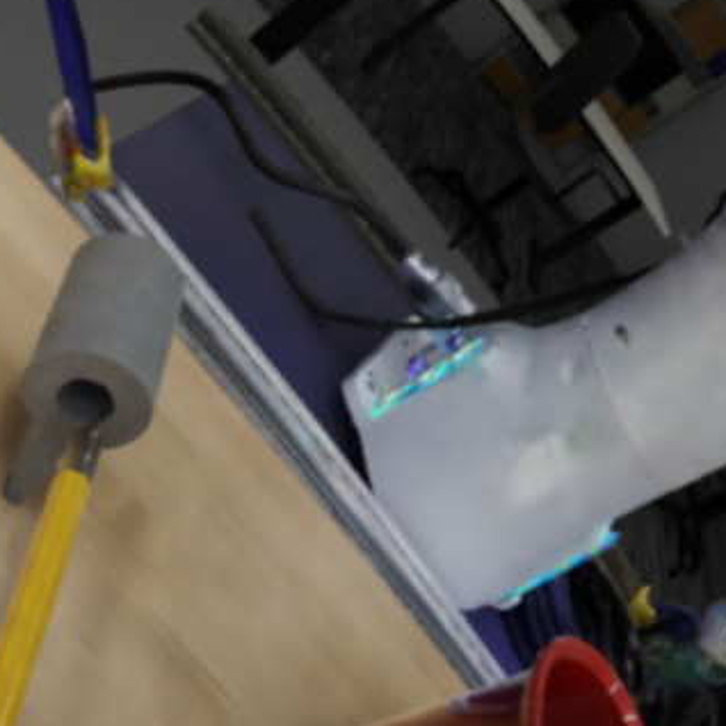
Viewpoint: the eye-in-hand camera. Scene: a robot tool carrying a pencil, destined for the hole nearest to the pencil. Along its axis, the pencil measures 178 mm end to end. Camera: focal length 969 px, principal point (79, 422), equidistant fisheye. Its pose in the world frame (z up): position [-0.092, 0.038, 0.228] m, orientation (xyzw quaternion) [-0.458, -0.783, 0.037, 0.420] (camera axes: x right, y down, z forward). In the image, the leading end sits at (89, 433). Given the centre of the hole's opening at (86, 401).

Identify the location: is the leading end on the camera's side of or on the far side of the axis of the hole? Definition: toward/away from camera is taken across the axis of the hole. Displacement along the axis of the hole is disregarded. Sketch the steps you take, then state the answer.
Leading end at (89, 433), hole at (86, 401)
Gap along the axis ≈ 6.4 mm
Pushed straight in, it lands at (95, 412)
Its miss has a component of 7.4 px away from the camera
Scale that way ≈ 3.24 px/mm
Offset = 7.4 / 3.24 = 2.3 mm
=> far side
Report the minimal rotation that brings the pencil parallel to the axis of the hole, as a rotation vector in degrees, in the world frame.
[0, 1, 1]
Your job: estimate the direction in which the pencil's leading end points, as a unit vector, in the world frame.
[-1.00, 0.02, -0.01]
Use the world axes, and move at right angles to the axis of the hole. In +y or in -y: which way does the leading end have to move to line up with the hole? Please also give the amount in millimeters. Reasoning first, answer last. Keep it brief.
Move right ≈ -2.7 mm, along [0.00, 0.89, 0.46]
Move away from the camera ≈ -2.3 mm, along [0.00, 0.46, -0.89]
y: -2.7 × 0.89 + -2.3 × 0.46 = -3.5 mm
=> -y, 3.5 mm
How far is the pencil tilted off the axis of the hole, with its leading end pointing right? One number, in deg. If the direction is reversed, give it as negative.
1
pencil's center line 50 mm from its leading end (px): (26, 621)
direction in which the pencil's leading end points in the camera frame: [0.23, -0.67, 0.71]
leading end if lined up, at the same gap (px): (79, 422)
